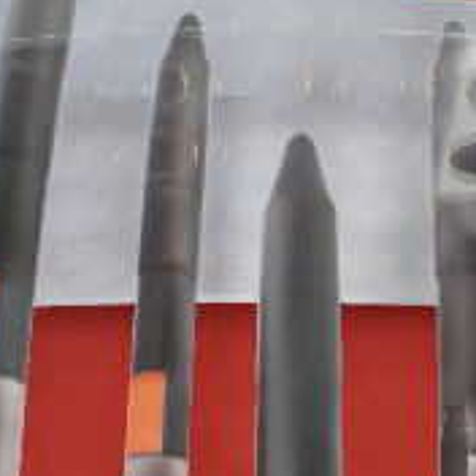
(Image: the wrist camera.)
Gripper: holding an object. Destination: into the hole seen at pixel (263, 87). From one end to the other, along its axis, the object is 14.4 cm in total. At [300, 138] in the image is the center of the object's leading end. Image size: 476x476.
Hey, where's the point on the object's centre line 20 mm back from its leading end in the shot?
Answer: [299, 254]
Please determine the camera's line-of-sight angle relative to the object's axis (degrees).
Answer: 52
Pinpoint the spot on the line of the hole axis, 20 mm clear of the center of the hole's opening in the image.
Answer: [259, 203]
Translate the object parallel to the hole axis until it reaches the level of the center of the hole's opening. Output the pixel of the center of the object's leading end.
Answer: [300, 117]
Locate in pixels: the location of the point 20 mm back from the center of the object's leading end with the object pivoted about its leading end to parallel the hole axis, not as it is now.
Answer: [299, 256]
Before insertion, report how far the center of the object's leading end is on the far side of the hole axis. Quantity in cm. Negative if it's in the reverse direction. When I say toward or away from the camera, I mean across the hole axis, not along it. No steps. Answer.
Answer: 0.68
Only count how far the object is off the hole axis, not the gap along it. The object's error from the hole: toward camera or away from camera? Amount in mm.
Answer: Away from camera, 6.8 mm.
